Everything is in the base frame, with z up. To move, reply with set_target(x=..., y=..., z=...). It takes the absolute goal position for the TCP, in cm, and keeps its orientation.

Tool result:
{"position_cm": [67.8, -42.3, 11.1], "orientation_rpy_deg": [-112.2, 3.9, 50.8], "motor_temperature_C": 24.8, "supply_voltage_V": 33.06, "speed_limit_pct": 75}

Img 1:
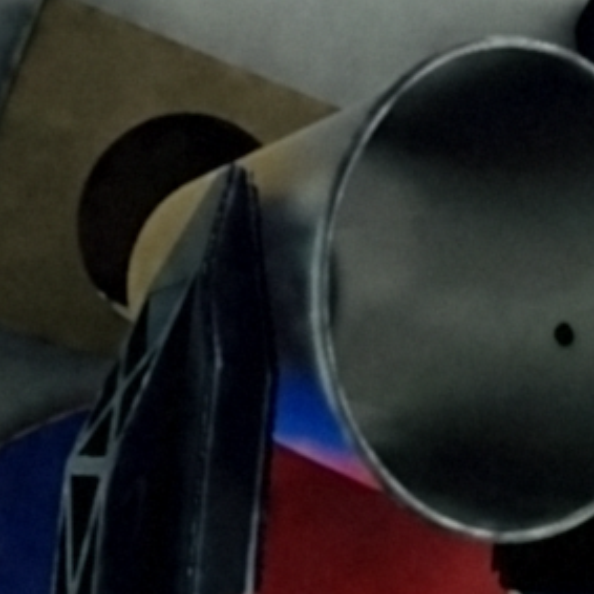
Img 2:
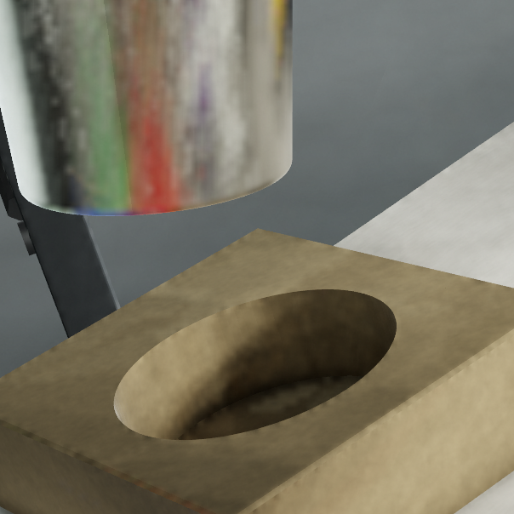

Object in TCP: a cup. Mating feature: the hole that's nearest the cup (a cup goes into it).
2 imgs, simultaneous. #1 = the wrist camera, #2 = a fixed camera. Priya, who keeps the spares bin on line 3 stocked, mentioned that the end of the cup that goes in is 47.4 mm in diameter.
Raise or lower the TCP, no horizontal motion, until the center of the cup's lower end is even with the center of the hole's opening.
set_target(x=67.8, y=-42.3, z=7.2)
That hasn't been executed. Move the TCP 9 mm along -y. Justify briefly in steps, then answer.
Now at [67.8, -42.3, 11.1]
Move by [0.0, -0.9, 0.0]
x: 67.8 + 0.0 = 67.8
y: -42.3 - 0.9 = -43.2
z: 11.1 + 0.0 = 11.1
=> set_target(x=67.8, y=-43.2, z=11.1)
